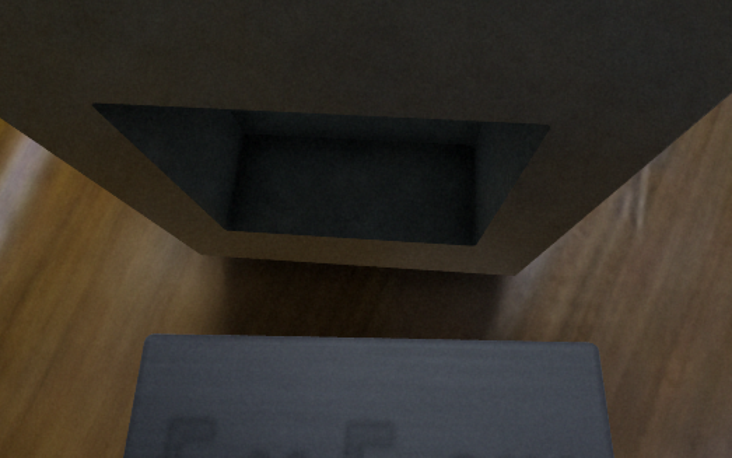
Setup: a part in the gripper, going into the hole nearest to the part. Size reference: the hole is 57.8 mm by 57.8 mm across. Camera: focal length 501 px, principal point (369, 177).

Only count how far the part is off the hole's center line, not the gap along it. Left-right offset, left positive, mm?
-8.4 mm

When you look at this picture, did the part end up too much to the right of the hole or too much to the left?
right

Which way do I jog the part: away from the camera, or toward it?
toward

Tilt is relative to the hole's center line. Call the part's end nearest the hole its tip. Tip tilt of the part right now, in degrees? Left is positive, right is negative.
+3°
